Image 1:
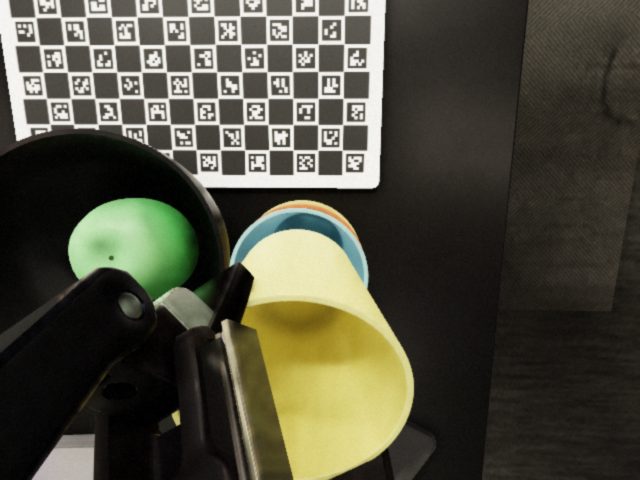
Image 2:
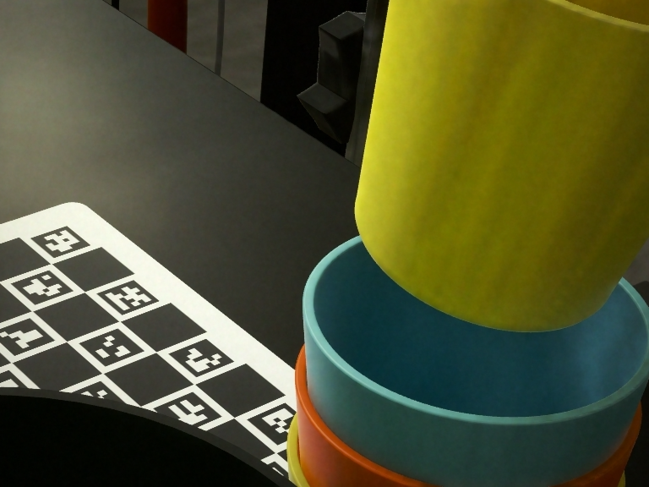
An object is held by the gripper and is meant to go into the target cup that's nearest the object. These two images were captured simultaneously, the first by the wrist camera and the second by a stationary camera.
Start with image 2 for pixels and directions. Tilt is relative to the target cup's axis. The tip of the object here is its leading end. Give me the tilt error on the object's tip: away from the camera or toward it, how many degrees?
Away from the camera, 4°
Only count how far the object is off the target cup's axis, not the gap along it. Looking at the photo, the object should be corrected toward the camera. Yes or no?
Yes
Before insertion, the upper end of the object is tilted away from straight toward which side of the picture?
Right
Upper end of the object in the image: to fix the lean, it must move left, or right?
left
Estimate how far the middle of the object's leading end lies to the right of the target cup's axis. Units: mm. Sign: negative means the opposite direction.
-2
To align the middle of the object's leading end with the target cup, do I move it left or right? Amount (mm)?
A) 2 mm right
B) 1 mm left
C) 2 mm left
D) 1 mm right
A
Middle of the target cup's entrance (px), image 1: [298, 277]
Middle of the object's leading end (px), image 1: [297, 280]
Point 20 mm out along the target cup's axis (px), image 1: [294, 289]
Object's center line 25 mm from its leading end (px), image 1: [296, 306]
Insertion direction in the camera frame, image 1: [0.03, -0.20, 0.98]
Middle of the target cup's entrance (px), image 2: [480, 312]
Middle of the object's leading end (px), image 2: [482, 245]
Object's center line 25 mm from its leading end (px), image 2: [518, 153]
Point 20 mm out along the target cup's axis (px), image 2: [492, 235]
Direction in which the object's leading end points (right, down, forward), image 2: [-0.25, 0.76, 0.60]
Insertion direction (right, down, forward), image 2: [-0.08, 0.84, 0.53]
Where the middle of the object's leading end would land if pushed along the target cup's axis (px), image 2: [473, 304]
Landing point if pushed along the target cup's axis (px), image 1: [299, 272]
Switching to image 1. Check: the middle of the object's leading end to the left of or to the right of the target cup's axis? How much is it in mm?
0 mm
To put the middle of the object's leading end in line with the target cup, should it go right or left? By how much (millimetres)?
0 mm
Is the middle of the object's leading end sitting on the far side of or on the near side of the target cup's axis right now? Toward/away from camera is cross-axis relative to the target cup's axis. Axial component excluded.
Near side
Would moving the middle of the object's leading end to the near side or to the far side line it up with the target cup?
Far side
